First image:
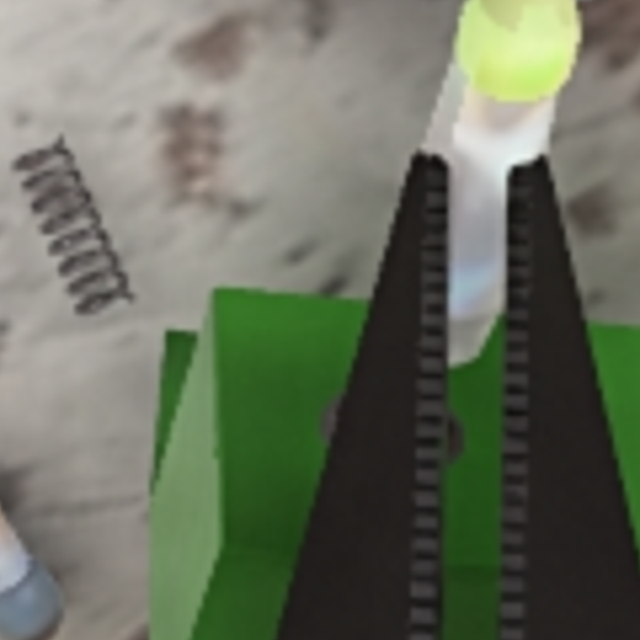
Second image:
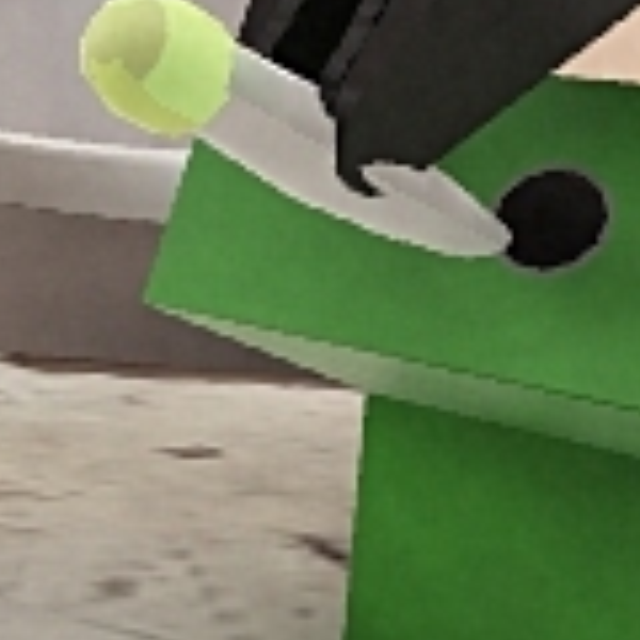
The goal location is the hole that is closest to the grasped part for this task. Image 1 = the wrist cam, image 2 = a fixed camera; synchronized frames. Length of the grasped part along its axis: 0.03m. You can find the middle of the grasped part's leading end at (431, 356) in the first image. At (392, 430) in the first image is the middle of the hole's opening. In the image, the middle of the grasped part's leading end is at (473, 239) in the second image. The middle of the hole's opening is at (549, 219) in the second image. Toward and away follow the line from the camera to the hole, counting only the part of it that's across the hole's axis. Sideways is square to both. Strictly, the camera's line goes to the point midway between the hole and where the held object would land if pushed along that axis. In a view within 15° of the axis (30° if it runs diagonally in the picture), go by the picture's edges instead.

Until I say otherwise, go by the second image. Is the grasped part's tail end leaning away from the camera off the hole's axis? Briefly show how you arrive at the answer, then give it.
If it were straight, the grasped part would be seen about 40° from end-on
It's seen about 36° from end-on
Its tail end leans 40 - 36 = 4° toward the camera, so its leading end points away from the camera
Answer: No
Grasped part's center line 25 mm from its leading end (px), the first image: (508, 56)
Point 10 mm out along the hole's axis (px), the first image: (434, 324)
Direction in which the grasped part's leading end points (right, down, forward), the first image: [-0.09, 0.72, 0.69]
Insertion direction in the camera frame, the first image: [-0.17, 0.72, 0.68]
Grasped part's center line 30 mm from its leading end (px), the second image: (111, 28)
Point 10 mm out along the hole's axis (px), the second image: (441, 159)
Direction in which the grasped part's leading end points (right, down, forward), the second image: [0.52, 0.28, 0.80]
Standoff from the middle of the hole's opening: 3.7 mm
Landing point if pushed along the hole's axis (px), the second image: (513, 260)
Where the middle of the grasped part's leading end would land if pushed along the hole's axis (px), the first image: (416, 395)
